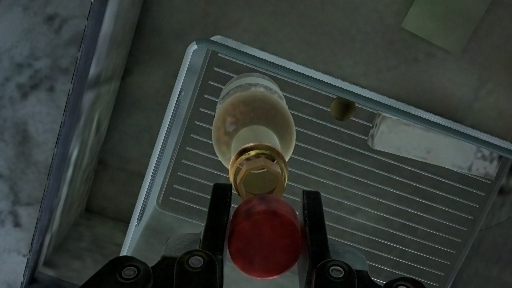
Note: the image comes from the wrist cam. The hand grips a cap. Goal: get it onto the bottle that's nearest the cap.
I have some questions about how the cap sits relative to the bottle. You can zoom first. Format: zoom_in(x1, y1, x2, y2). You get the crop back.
zoom_in(180, 110, 340, 270)
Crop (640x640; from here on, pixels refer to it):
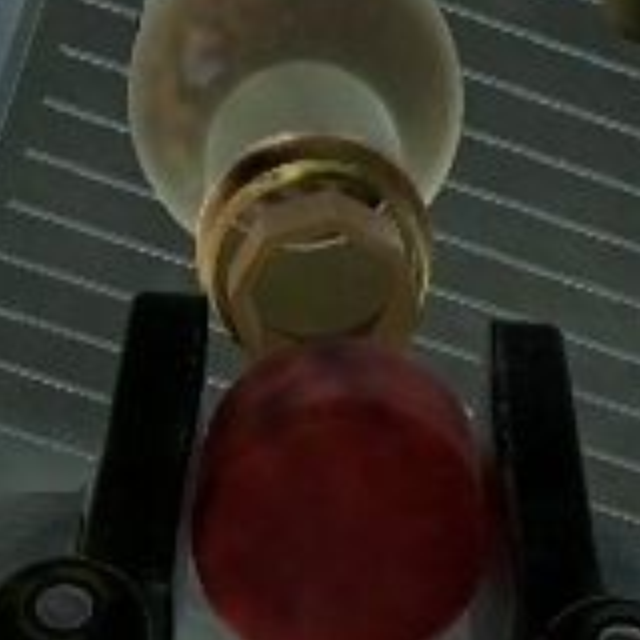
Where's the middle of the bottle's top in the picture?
[324, 310]
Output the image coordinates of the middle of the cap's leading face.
[338, 469]
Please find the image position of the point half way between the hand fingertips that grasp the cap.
[339, 384]
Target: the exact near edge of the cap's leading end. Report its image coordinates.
[323, 337]
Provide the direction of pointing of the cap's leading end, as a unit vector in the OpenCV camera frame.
[-0.01, -0.27, 0.96]
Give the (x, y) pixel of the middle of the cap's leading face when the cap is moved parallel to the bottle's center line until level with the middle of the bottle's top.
[324, 341]
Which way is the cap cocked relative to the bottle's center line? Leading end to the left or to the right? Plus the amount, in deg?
1° right
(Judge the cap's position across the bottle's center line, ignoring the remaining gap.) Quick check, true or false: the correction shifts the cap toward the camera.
True
